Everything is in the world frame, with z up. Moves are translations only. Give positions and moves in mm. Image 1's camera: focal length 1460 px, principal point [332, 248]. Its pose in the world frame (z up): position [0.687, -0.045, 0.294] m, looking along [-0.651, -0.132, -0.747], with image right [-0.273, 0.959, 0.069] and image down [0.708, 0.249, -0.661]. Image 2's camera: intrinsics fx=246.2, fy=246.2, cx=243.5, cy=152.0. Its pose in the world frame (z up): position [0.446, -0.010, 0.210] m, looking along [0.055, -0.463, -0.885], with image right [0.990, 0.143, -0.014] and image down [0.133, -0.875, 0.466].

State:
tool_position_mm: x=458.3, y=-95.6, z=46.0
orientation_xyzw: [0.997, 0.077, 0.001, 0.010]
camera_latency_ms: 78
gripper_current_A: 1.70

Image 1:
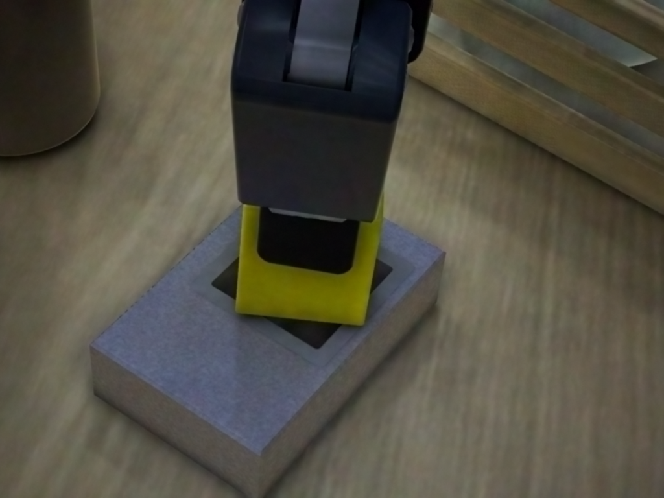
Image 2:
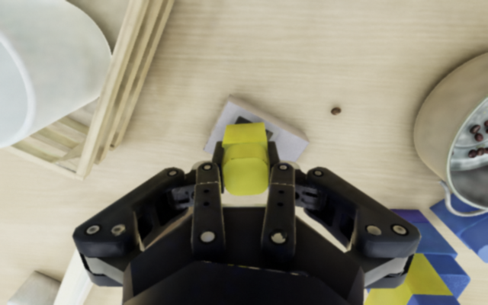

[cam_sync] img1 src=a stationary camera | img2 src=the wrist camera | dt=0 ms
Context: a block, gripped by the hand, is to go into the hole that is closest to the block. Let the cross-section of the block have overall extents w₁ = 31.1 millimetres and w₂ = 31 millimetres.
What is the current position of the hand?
x=458.3, y=-95.6, z=46.0

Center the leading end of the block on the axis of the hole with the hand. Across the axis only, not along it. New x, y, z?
x=459.0, y=-95.5, z=46.0
